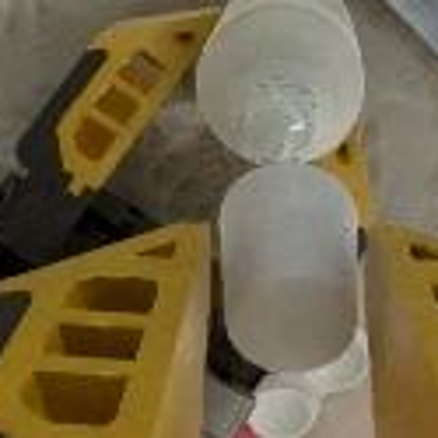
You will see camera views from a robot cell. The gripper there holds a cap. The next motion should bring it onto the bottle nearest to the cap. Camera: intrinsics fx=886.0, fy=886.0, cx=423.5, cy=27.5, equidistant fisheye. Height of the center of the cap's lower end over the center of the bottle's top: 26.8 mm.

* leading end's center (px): [288, 220]
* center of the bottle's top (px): [272, 147]
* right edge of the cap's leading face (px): [357, 222]
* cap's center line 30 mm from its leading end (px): [291, 327]
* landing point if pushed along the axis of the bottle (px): [289, 168]
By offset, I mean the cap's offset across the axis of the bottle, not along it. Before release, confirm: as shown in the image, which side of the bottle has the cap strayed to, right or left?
Right
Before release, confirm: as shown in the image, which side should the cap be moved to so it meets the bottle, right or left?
Left
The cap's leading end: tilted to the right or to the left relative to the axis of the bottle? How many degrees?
left, 1°
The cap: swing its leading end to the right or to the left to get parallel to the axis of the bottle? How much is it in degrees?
right, 1°
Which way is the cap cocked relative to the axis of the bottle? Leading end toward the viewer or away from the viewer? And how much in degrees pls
toward, 9°
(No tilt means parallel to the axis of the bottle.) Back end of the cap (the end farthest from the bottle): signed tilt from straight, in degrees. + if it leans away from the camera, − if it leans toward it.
9°
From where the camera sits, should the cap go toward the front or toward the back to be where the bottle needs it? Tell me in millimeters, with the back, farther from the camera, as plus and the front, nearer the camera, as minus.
-4.5 mm
